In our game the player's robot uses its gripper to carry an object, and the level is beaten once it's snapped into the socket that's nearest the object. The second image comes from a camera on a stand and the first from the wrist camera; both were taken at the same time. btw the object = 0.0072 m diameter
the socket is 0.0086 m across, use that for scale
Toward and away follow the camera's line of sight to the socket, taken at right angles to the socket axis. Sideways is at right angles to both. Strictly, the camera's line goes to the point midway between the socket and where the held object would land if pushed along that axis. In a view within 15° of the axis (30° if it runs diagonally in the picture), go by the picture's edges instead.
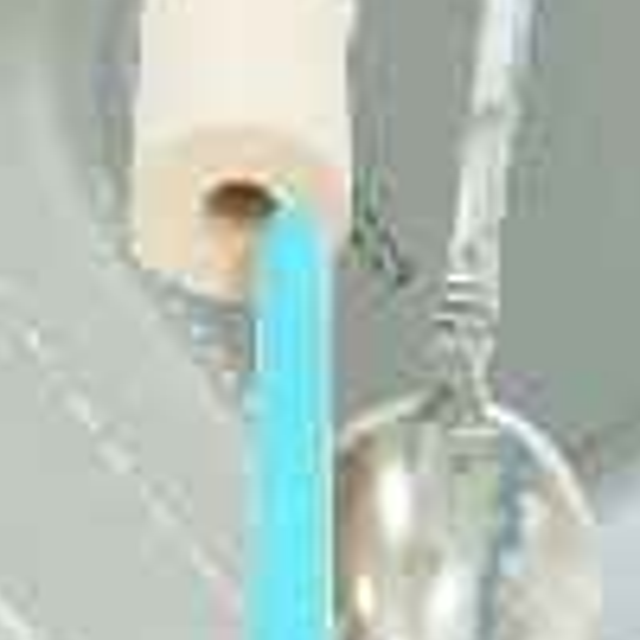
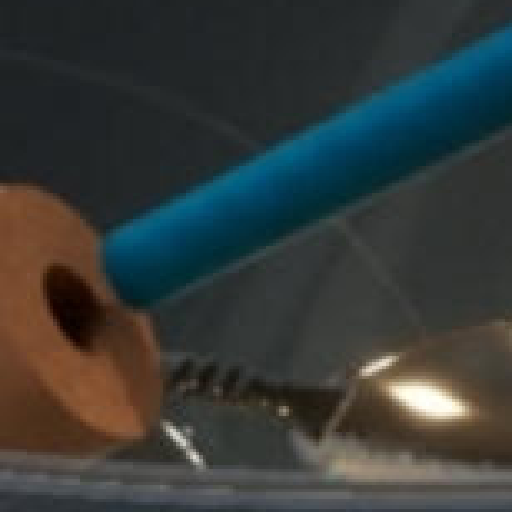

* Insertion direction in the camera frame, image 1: [0.03, -0.62, 0.78]
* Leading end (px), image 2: [120, 277]
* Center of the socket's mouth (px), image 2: [77, 310]

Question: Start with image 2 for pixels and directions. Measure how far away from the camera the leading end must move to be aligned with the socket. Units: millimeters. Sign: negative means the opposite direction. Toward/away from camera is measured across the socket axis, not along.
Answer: -6

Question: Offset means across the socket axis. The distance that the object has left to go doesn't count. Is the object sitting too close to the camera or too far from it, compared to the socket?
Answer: Too far
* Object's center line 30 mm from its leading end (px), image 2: [420, 125]
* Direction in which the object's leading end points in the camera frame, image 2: [-0.85, 0.33, 0.41]
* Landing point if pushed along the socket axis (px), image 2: [99, 288]
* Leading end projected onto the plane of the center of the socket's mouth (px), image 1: [294, 218]

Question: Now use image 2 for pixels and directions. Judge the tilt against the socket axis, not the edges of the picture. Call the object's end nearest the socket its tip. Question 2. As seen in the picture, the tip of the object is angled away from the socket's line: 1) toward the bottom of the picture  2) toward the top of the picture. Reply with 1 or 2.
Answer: 2

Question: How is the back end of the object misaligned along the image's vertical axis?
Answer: Tilted down
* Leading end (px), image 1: [294, 230]
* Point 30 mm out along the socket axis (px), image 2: [374, 143]
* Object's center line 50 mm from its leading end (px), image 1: [289, 580]
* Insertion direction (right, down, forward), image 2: [-0.83, 0.37, 0.42]
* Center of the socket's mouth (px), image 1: [240, 213]

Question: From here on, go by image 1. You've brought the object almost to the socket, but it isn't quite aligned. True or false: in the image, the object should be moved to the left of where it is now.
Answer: True
